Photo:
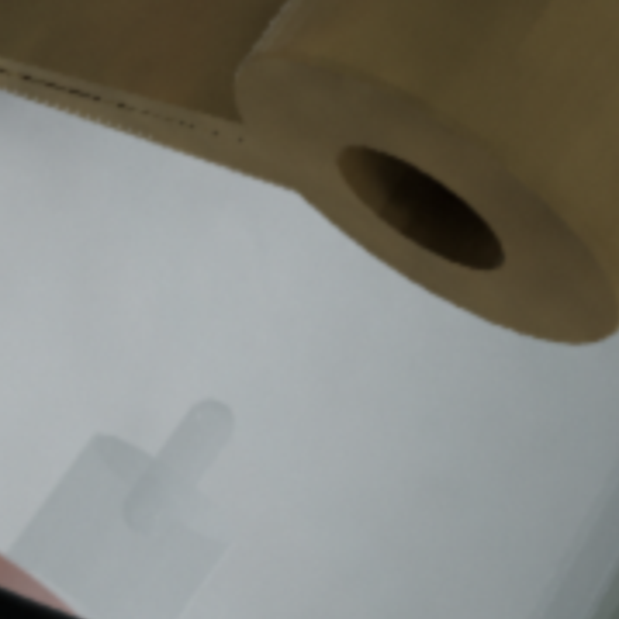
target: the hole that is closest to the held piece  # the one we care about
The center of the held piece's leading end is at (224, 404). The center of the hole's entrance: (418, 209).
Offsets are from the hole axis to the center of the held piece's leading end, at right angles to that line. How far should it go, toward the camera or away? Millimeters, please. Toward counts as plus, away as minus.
-3.6 mm

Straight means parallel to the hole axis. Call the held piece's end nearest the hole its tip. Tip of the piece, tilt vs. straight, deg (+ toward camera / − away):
-8°

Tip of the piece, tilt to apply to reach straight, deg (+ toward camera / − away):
8°

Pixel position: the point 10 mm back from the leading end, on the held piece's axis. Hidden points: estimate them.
(143, 514)

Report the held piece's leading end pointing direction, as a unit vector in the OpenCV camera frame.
[0.58, -0.77, 0.26]

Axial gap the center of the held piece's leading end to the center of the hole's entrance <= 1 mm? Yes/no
no

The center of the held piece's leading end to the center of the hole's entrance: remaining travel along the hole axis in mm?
21.3 mm

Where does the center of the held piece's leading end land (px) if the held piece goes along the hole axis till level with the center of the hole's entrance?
(391, 170)
